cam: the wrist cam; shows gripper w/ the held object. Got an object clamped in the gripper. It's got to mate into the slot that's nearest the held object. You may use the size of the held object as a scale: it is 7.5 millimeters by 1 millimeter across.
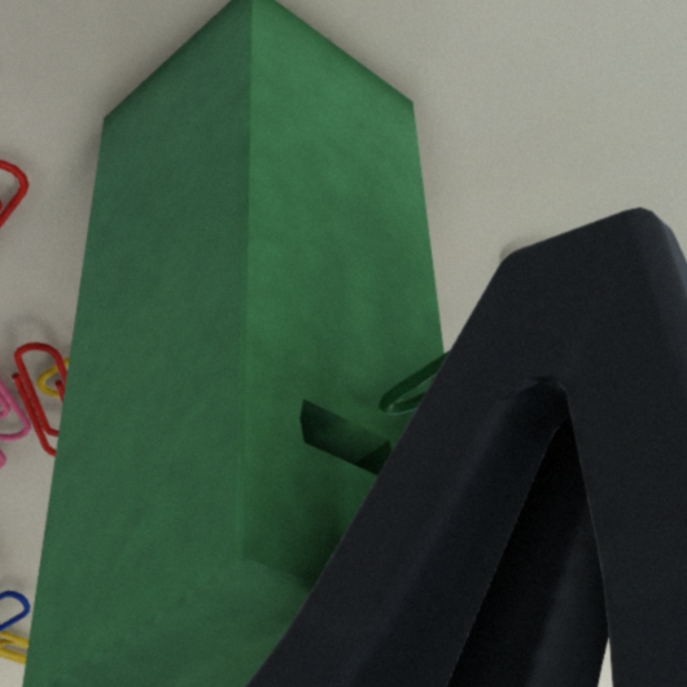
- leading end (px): x=388, y=411
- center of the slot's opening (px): x=348, y=441
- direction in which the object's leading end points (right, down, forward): [-0.78, 0.52, 0.34]
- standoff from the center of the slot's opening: 2.5 mm
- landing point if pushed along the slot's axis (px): x=368, y=424
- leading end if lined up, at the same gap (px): x=369, y=427
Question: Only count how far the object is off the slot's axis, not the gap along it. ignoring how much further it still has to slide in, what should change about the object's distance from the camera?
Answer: make it closer
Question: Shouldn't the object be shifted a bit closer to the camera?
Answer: Yes
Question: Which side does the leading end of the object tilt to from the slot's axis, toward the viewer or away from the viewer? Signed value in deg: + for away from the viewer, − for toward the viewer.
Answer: -2
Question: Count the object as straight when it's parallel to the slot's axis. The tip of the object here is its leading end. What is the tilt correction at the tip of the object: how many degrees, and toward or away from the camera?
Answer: 2° away from the camera
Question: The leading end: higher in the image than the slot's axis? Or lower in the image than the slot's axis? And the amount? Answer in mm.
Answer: 0.2 mm higher
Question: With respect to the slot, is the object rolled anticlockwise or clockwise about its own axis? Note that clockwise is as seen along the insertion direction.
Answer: anticlockwise
